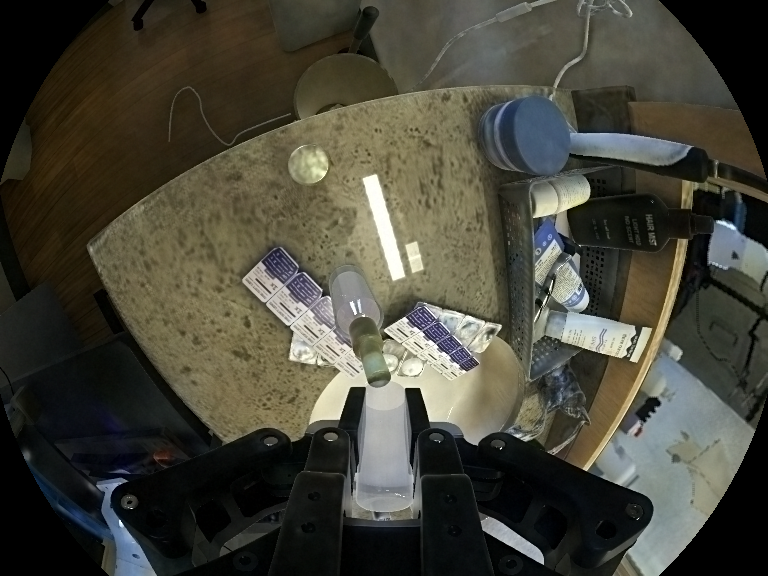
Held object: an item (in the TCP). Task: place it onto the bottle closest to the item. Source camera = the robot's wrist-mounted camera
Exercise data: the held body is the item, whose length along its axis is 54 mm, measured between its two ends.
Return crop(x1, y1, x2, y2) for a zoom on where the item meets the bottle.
crop(320, 340, 470, 490)
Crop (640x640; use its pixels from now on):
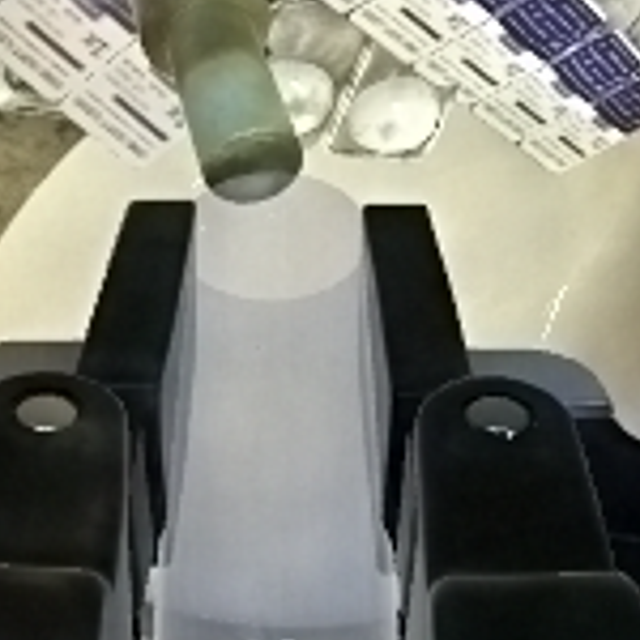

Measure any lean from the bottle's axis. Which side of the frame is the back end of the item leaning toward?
Left

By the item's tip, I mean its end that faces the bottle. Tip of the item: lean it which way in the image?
Left

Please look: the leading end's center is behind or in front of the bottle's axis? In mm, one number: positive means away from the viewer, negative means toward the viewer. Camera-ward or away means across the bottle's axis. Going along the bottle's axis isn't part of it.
2

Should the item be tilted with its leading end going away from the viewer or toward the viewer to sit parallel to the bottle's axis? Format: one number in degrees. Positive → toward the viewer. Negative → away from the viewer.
3.1

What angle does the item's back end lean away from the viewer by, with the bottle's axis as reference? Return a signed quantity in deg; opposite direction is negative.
-3.1
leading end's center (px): (272,239)
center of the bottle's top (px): (255,171)
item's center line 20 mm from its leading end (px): (273,382)
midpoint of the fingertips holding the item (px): (277,281)
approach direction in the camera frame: [-0.24, -0.40, 0.89]
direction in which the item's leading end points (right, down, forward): [0.00, -0.40, 0.91]
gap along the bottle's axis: 10 mm
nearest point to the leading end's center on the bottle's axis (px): (275,228)
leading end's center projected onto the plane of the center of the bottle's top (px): (253,182)
